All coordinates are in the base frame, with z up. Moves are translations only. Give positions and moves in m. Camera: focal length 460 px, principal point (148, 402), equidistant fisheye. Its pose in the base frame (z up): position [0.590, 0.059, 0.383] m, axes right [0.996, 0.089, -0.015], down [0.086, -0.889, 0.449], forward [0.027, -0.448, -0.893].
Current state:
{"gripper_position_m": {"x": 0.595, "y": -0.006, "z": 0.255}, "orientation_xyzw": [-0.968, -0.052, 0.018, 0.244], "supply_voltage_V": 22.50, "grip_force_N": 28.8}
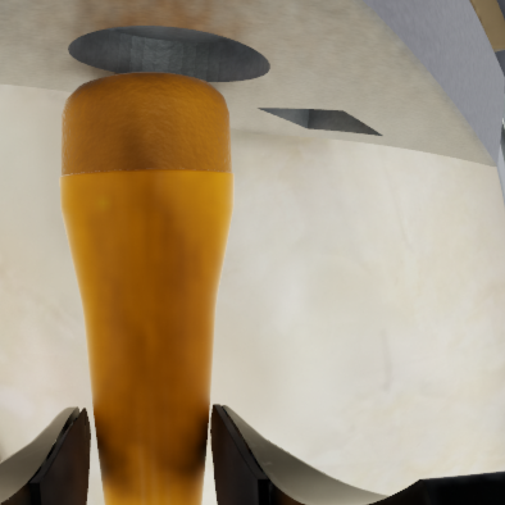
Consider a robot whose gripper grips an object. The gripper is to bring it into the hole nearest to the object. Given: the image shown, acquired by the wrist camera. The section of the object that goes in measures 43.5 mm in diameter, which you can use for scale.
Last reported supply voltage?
22.50 V
